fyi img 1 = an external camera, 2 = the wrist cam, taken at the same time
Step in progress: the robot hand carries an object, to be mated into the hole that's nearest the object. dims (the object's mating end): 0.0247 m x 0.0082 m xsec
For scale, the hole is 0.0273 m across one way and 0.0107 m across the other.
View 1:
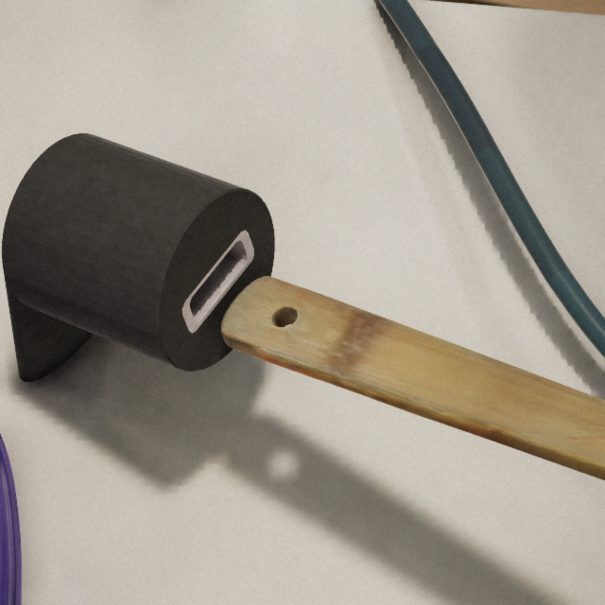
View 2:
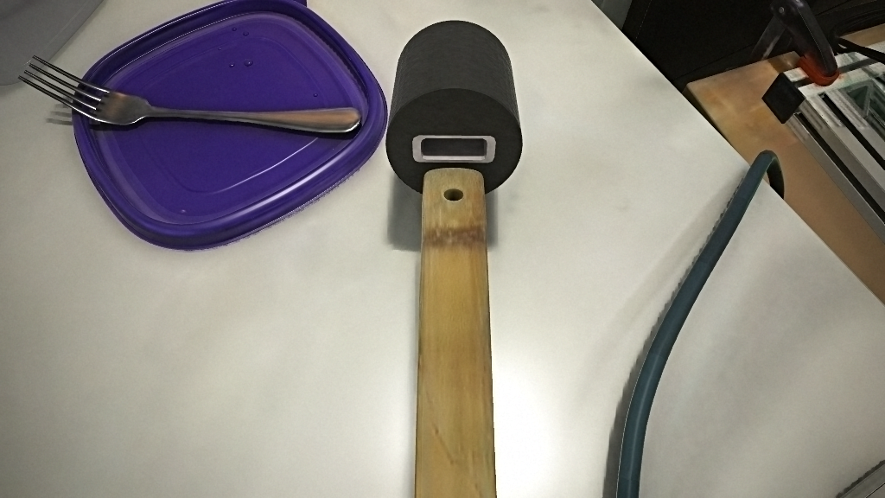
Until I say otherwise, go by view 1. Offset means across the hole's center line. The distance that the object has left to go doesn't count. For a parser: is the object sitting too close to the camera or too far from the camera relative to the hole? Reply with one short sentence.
It is too far from the camera.
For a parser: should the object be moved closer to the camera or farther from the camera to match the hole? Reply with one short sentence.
It should be moved closer to the camera.
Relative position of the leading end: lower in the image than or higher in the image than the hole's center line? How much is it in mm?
5.2 mm lower
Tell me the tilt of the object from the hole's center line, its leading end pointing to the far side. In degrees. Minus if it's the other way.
1
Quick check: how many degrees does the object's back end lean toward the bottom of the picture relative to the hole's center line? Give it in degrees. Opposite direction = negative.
-1
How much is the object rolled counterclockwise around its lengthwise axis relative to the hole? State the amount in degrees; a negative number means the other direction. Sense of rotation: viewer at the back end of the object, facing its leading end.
0
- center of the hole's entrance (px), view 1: x=218, y=281
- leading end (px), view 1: x=235, y=306
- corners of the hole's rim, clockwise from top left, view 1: x=240, y=237, x=248, y=260, x=196, y=325, x=187, y=302
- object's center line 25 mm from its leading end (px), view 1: x=303, y=332
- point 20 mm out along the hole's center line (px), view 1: x=273, y=302
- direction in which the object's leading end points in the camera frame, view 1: [-0.81, -0.29, 0.51]
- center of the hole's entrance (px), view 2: x=453, y=149
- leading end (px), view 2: x=453, y=173
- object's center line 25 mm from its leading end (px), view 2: x=453, y=212
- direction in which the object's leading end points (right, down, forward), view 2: [0.01, -0.70, 0.71]
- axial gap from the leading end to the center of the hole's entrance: 3.3 mm
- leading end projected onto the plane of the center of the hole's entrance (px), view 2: x=453, y=168
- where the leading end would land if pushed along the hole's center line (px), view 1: x=226, y=303
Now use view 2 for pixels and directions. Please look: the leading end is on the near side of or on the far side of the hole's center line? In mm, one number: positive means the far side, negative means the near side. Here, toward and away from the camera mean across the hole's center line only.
10.0
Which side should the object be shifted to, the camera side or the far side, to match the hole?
The camera side, 10.0 mm.
